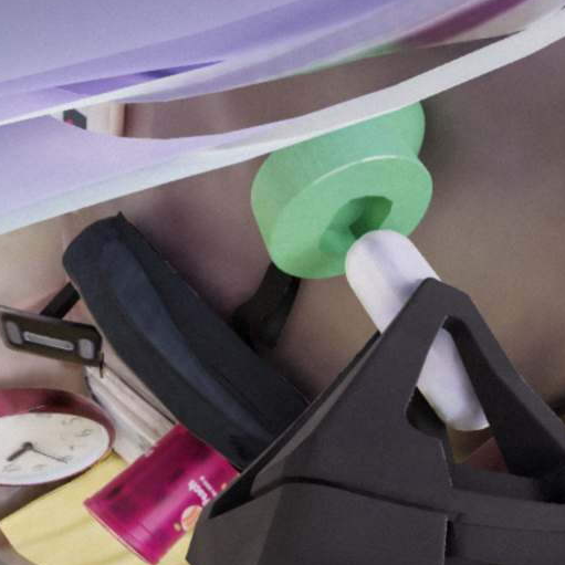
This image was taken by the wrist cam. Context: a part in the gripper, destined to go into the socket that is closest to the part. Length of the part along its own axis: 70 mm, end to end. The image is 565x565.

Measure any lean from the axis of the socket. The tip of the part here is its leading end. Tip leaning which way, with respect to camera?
Toward the camera.

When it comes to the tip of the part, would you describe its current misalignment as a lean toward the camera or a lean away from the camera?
Toward

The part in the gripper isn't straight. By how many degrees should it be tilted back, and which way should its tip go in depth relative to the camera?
4°, tip away from the camera

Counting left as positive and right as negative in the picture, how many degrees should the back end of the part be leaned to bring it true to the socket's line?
4°

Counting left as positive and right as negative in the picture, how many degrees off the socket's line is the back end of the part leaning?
-4°

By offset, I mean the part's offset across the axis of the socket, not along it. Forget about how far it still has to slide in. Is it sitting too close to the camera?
Yes
